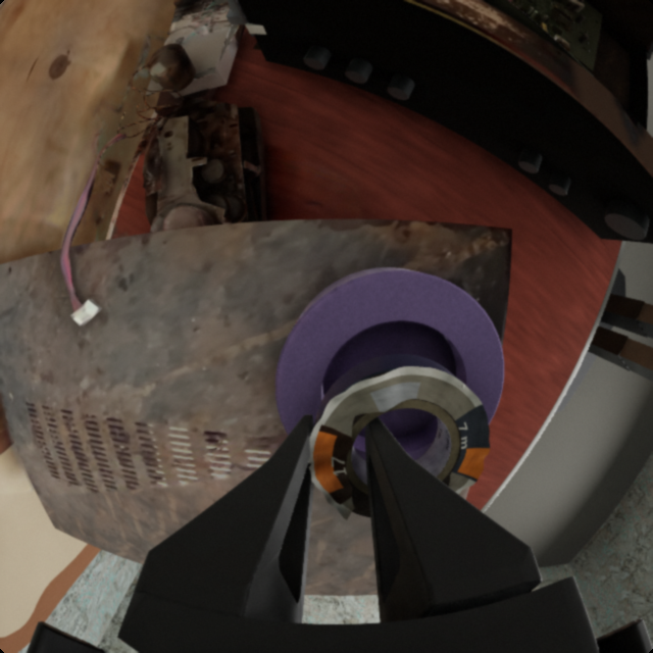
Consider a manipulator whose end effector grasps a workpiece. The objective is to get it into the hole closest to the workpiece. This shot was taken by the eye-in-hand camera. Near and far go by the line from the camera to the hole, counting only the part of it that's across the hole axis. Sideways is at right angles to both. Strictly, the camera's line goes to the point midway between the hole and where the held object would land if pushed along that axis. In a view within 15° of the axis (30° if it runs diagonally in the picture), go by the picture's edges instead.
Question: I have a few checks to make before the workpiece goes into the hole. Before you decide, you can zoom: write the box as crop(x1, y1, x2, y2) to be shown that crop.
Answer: crop(210, 210, 530, 530)
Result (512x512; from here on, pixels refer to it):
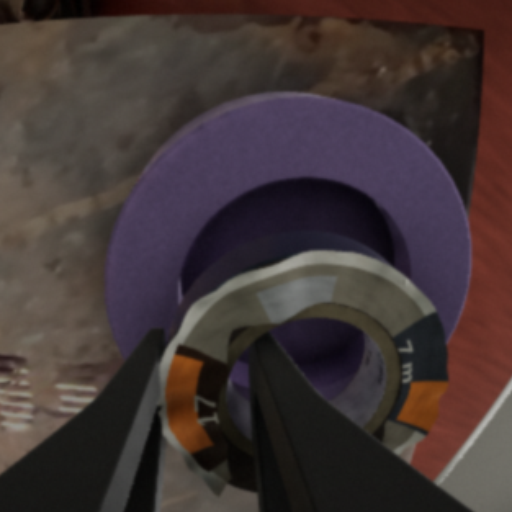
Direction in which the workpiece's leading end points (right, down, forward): [0.05, -0.15, 0.99]
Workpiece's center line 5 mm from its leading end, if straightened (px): (299, 364)
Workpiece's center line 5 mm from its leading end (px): (299, 363)

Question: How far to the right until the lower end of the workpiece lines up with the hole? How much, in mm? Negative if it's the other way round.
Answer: +6

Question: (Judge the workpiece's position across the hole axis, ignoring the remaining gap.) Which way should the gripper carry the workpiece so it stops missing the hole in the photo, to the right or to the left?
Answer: It should carry it to the right.
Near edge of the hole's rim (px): (258, 186)

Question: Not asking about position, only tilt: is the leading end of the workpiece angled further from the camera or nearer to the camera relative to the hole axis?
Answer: Further

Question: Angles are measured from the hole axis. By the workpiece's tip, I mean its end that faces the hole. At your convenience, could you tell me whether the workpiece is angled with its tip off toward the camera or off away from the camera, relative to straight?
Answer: Away

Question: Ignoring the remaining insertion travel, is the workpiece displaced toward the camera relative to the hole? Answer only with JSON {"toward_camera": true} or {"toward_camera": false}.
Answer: {"toward_camera": false}

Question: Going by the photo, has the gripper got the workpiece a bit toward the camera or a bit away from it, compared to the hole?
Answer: A bit away from the camera, 6 mm.
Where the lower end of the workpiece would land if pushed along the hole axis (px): (286, 323)
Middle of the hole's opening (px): (299, 295)
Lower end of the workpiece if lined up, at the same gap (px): (310, 323)
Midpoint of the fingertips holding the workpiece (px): (208, 347)
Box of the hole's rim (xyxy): [178, 177, 410, 393]
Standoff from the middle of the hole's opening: 16 mm
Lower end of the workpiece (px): (295, 353)
